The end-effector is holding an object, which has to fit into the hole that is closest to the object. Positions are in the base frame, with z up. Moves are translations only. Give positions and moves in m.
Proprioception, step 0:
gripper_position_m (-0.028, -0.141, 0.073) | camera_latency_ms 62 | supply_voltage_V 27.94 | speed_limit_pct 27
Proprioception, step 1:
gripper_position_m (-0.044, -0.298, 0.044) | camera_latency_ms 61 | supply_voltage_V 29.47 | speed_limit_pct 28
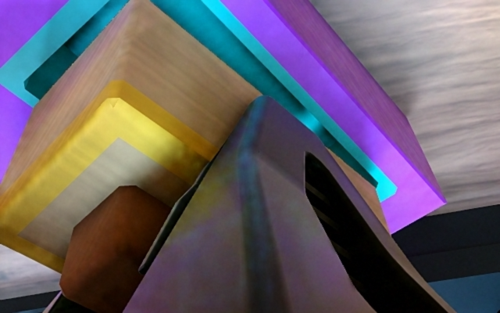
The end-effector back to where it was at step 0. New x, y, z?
(-0.028, -0.141, 0.073)
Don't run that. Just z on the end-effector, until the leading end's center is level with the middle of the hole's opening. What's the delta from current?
(0.000, 0.000, -0.003)
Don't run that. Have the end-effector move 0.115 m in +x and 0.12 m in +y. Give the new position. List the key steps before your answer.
Now at (-0.044, -0.298, 0.044)
Move by (0.115, 0.120, 0.000)
x: -0.044 + 0.115 = 0.071
y: -0.298 + 0.120 = -0.178
z: 0.044 + 0.000 = 0.044
Answer: (0.071, -0.178, 0.044)
